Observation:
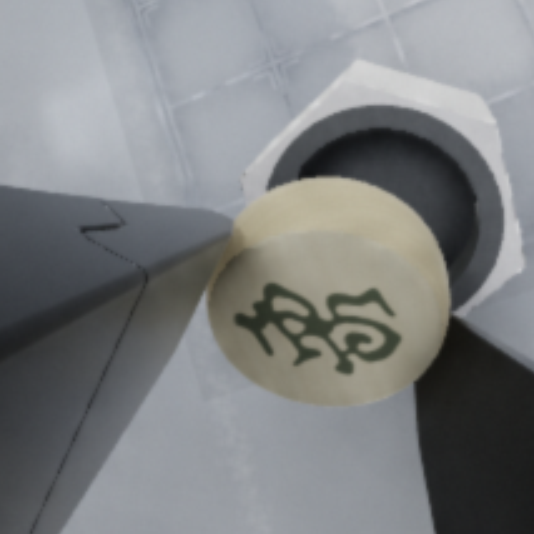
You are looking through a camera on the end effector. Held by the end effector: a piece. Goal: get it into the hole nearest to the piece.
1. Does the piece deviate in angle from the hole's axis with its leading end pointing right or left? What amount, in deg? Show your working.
Leading end at (333, 265)
10 mm back along its center line: (326, 309)
If it were straight, that would be at (323, 296)
The difference has a component of 5.0 px right
At about 6.77 px/mm, that's 5.0 / 6.77 = 0.7 mm
Its rear end leans asin(0.7 / 10) = 4° that way, so its leading end points left
Answer: left, 4 deg
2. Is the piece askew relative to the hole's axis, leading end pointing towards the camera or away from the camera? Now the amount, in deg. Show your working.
If it were straight, the piece would be seen about 28° from end-on
It's seen about 40° from end-on
Its rear end leans 40 - 28 = 12° away from the camera, so its leading end points towards the camera
Answer: towards, 12 deg
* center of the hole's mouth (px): (381, 222)
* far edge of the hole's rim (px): (362, 308)
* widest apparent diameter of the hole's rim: 195 px
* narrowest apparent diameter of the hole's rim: 181 px
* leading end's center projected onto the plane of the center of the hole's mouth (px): (346, 218)
